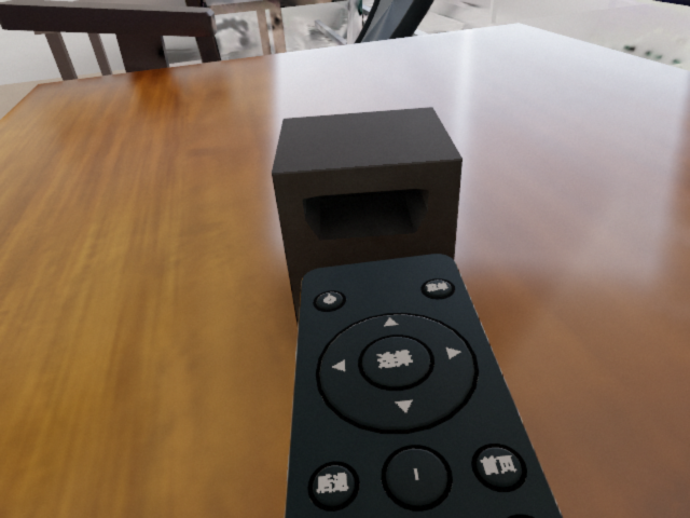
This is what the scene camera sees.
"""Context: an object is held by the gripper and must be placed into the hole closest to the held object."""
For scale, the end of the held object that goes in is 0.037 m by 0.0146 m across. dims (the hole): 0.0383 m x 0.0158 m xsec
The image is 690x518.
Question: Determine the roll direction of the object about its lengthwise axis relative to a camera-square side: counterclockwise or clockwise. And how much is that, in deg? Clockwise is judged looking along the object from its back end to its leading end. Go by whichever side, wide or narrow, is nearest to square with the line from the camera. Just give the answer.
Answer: 2° clockwise

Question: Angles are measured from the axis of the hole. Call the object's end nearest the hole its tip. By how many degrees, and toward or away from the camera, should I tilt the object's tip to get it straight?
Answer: 2 degrees, toward the camera.

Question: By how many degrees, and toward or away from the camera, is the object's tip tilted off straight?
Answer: 2 degrees, away from the camera.

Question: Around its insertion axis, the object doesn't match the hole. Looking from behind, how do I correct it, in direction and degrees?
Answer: Clockwise by 3°

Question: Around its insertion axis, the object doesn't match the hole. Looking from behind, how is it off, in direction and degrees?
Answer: Counter-clockwise by 3°

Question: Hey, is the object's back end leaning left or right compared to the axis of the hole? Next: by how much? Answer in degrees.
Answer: 0°

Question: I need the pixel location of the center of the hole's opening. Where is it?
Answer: (366, 215)

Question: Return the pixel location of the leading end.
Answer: (378, 283)

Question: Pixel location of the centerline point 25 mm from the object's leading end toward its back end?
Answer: (390, 354)

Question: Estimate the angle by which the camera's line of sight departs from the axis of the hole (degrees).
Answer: 30

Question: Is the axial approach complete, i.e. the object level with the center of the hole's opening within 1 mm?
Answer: No

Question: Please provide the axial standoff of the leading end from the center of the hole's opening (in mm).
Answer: 34

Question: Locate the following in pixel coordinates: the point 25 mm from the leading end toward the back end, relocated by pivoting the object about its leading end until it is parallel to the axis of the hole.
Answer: (389, 358)

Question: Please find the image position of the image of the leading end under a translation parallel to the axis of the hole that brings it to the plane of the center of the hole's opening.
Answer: (368, 215)
